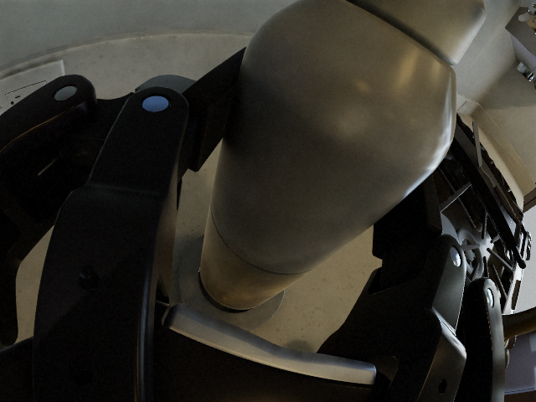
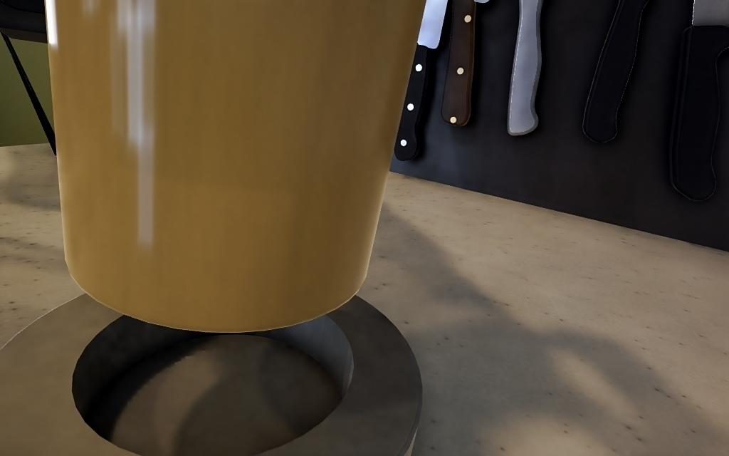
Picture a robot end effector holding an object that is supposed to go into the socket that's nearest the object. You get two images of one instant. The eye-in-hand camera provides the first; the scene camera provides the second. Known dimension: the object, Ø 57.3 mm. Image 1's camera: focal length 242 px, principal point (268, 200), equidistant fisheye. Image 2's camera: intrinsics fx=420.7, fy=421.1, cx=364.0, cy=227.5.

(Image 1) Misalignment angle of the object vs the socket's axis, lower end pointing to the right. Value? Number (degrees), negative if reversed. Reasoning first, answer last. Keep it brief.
Lower end at (239, 271)
50 mm back along its center line: (256, 244)
If it were straight, that would be at (257, 248)
The difference has a component of 1.2 px to the left
At about 1.78 px/mm, that's 1.2 / 1.78 = 0.7 mm
Its upper end leans asin(0.7 / 50) = 1° that way, so its lower end points to the right
So: 1
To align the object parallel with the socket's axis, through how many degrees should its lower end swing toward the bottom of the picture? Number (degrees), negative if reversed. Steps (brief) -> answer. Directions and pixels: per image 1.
Lower end at (239, 271)
50 mm back along its center line: (256, 244)
If it were straight, that would be at (257, 248)
The difference has a component of 4.4 px toward the top of the picture
At about 1.71 px/mm, that's 4.4 / 1.71 = 2.6 mm
Its upper end leans asin(2.6 / 50) = 3° that way, so its lower end points toward the bottom of the picture
So: -3
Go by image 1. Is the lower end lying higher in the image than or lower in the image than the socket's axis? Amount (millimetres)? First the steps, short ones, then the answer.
Lower end at (239, 271), socket at (234, 277)
Gap along the axis ≈ 24.6 mm
Pushed straight in, it lands at (233, 278)
Its miss has a component of 0.7 px toward the bottom of the picture
Scale that way ≈ 1.17 px/mm
Offset = 0.7 / 1.17 = 0.6 mm
So: 0.6 mm lower
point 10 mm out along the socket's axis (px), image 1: (236, 275)
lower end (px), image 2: (232, 251)
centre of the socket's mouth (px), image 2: (227, 350)
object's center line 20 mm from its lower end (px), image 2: (240, 159)
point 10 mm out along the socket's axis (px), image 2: (228, 313)
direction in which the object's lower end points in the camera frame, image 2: [-0.19, 0.91, 0.37]
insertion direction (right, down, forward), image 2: [-0.15, 0.93, 0.34]
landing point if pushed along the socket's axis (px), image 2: (228, 348)
